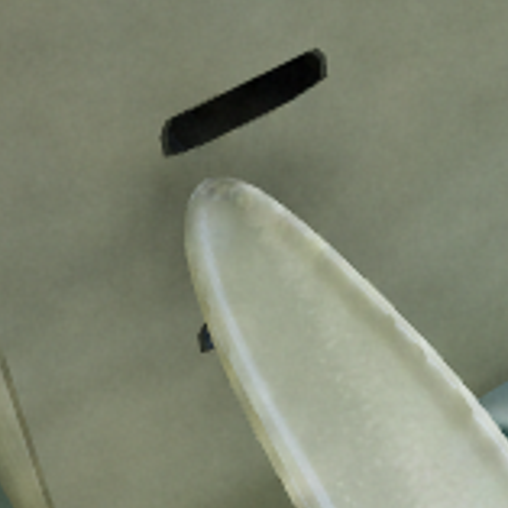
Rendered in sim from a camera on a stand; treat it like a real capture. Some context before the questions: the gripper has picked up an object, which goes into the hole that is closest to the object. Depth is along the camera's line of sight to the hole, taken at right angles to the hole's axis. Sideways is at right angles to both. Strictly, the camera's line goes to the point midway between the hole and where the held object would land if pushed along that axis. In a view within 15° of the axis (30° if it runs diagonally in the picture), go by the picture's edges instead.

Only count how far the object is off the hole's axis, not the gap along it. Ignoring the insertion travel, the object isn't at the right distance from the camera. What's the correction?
Bring it closer to the camera.
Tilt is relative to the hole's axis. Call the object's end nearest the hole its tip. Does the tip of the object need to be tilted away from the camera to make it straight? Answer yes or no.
no
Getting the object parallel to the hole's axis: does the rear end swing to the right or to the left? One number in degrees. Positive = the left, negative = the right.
-3.5
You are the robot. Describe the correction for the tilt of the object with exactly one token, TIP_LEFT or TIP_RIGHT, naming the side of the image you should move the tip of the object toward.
TIP_LEFT
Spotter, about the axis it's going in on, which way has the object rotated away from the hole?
Counterclockwise
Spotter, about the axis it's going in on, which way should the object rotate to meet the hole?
Clockwise
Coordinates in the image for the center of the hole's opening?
[245, 103]
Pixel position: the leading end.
[206, 183]
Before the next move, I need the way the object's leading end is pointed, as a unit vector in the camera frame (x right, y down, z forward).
[-0.44, -0.48, 0.76]
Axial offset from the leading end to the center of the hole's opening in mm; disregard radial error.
2.6 mm
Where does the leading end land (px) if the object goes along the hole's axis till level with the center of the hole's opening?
[191, 164]
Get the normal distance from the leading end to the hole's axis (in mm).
7.1
